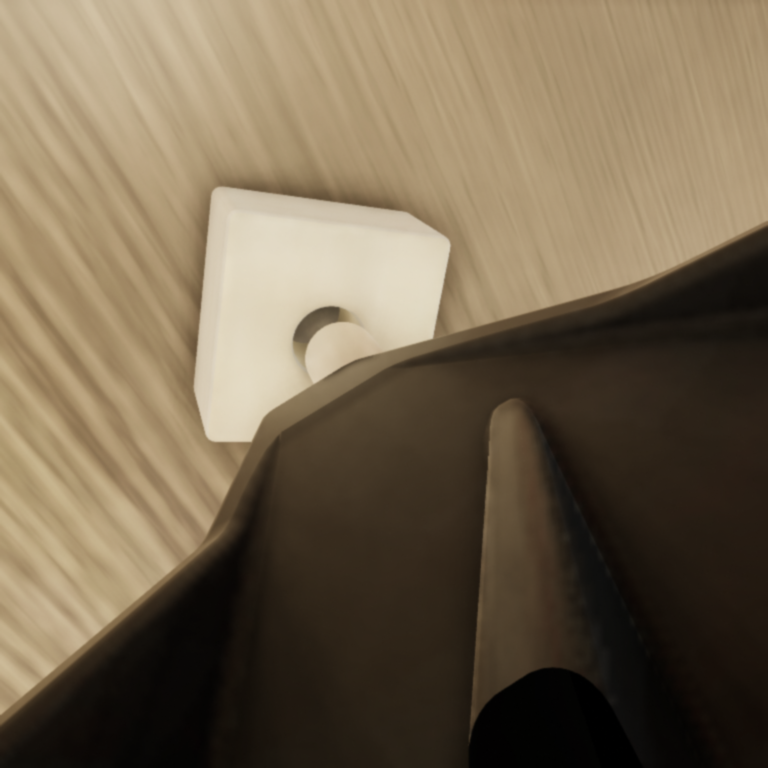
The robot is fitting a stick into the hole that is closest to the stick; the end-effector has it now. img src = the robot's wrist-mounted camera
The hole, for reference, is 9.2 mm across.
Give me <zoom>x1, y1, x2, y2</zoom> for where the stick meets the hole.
<zoom>250, 270, 390, 410</zoom>
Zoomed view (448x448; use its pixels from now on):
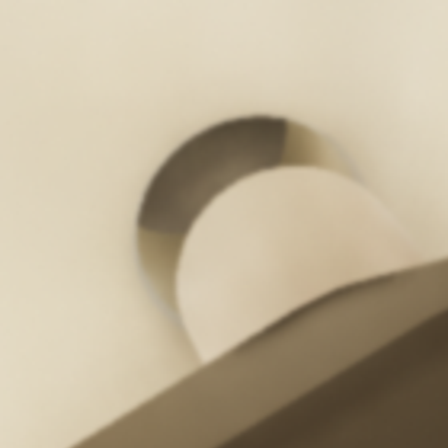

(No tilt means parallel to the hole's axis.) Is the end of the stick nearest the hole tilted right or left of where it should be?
right

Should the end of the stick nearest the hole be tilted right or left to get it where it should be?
left

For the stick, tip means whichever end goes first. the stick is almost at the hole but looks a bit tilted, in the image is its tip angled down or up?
its tip is angled down.

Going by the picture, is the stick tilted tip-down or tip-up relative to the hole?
tip-down

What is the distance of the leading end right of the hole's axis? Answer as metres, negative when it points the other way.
0.0002

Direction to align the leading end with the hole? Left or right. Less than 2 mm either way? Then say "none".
none
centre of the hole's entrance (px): (255, 234)
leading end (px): (289, 275)
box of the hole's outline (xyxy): [138, 120, 369, 343]
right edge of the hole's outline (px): (370, 221)
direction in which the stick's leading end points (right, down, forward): [-0.24, -0.32, 0.92]
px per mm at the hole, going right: 24.4
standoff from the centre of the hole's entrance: 0.0045 m
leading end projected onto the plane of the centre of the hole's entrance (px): (261, 236)
